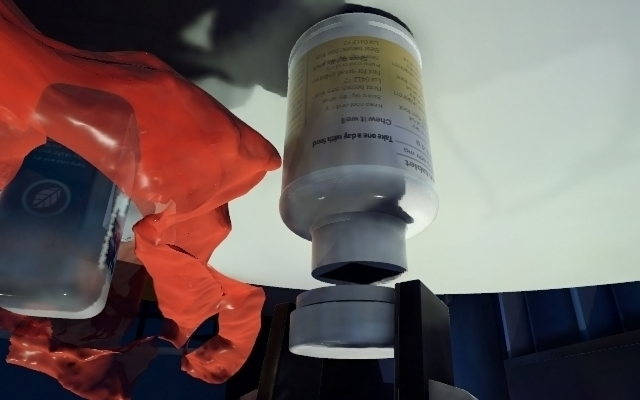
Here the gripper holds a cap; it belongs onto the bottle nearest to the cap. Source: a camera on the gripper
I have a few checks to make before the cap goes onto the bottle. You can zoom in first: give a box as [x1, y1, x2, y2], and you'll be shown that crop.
[290, 190, 500, 400]
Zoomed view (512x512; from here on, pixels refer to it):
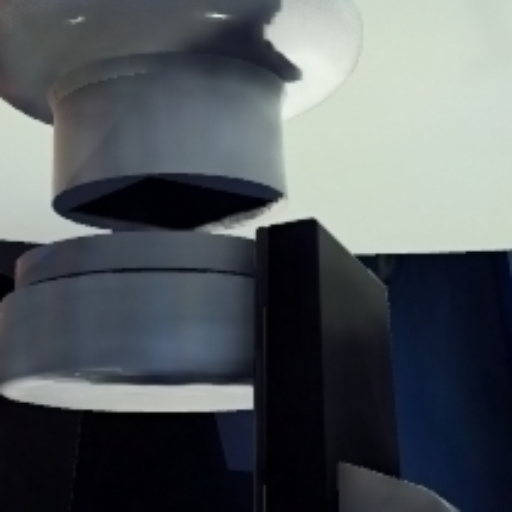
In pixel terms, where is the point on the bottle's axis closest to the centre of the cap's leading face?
[170, 270]
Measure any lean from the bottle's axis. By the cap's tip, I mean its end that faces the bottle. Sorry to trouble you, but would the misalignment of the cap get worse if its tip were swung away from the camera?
Yes
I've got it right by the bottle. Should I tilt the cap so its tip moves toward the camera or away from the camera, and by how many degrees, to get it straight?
Tip toward the camera, 2°
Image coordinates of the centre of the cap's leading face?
[155, 267]
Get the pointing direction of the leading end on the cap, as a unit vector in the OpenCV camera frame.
[0.01, -0.89, 0.46]
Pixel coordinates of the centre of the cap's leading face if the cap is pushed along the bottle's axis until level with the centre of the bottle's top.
[154, 203]
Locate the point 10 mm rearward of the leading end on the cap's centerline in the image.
[157, 348]
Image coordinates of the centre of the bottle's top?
[168, 207]
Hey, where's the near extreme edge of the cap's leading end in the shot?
[153, 230]
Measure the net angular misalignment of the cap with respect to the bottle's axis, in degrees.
2
